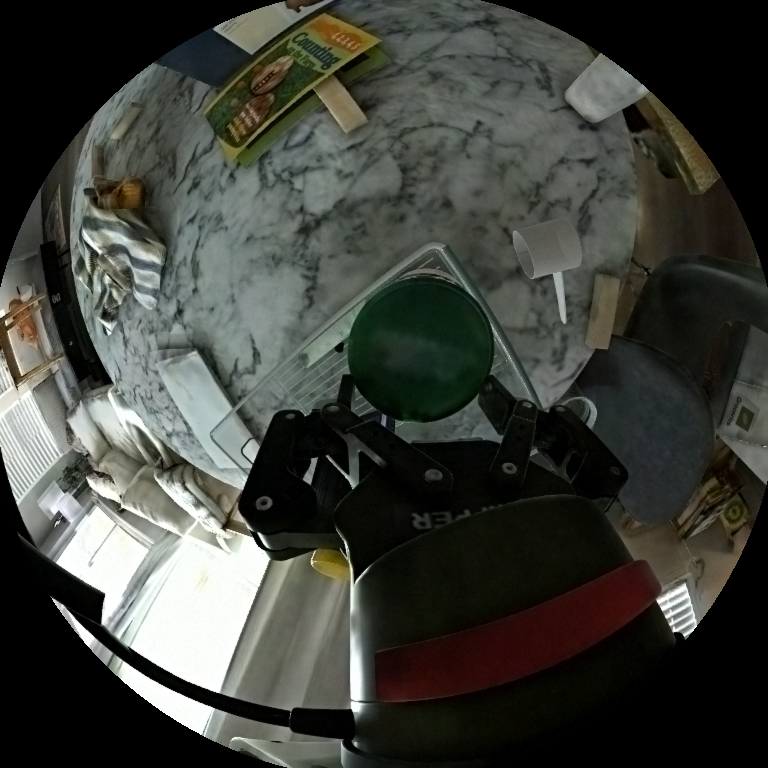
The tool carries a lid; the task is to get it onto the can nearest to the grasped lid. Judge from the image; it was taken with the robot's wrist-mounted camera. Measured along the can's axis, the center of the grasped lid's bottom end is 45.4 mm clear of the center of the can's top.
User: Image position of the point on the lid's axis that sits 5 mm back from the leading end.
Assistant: [424, 355]
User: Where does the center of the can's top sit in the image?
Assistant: [424, 331]
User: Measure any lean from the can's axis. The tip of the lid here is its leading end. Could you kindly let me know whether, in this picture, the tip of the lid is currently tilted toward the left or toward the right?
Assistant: The tip is tilted toward the left.
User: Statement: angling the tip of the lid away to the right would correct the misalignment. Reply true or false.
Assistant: true
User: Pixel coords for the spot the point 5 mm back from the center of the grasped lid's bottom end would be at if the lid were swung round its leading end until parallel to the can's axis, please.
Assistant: [422, 356]
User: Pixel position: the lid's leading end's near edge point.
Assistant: [428, 277]
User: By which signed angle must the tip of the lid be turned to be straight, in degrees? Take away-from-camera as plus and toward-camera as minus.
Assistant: -8°
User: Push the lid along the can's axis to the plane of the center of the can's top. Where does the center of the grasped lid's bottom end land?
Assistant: [425, 329]
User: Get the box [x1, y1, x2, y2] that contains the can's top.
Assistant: [367, 273, 482, 382]
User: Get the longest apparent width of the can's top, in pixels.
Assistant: 115
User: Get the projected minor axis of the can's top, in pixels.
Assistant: 109
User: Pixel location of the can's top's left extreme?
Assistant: [367, 325]
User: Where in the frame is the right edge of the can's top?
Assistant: [482, 339]
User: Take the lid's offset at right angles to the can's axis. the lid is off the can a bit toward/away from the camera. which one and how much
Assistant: toward, 1.7 mm
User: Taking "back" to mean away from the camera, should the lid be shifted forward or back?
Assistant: back
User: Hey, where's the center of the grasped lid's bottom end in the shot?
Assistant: [422, 352]
